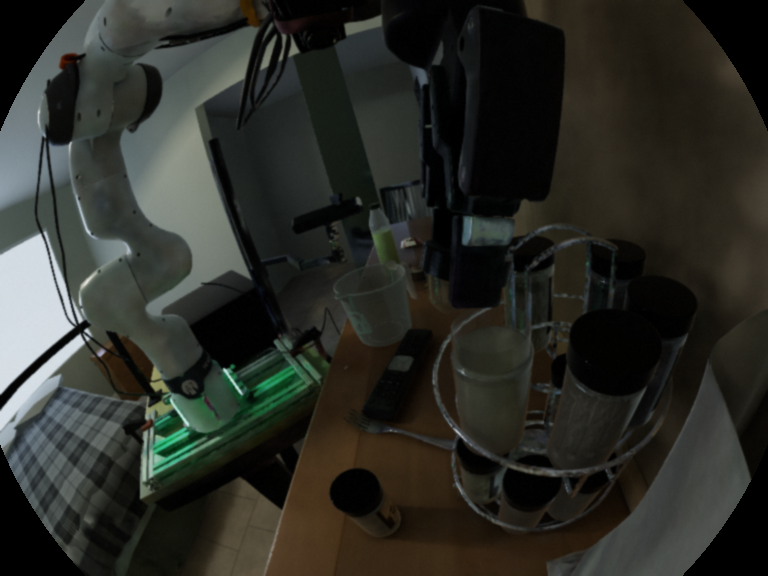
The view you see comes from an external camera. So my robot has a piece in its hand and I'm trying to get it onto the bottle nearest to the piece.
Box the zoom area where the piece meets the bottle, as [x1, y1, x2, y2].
[360, 180, 570, 390]
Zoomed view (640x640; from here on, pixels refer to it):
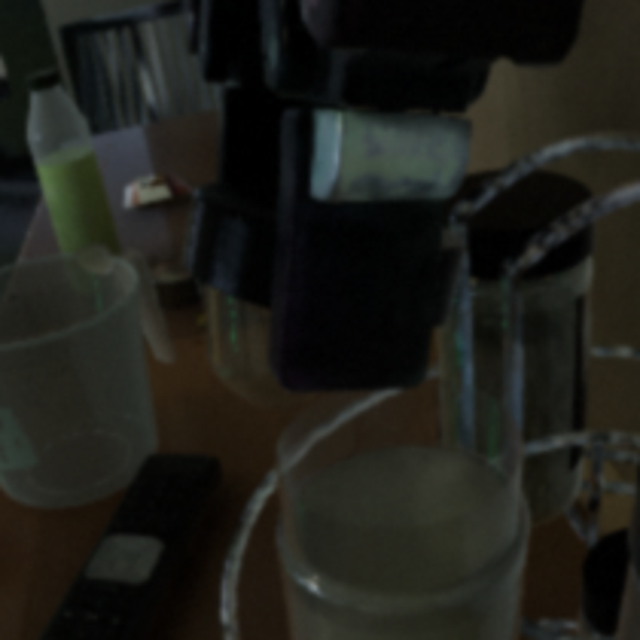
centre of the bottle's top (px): [401, 511]
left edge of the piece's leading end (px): [183, 258]
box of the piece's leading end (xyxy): [182, 247, 449, 332]
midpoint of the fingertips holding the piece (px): [303, 334]
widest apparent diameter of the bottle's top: 252 px
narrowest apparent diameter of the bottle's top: 164 px
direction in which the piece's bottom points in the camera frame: [-0.12, 0.94, 0.32]
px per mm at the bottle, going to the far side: 3.9
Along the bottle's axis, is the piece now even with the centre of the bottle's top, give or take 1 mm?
no
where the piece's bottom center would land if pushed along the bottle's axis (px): [339, 452]
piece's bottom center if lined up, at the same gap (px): [387, 330]
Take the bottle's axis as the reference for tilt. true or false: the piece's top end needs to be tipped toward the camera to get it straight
true
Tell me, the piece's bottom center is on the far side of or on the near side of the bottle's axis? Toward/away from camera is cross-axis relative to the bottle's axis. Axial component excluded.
far side
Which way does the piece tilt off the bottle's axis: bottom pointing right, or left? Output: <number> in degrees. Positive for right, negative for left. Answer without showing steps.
-19.4
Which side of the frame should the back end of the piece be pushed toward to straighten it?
Left
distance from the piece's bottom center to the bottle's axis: 21.0 mm
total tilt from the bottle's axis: 22.6°
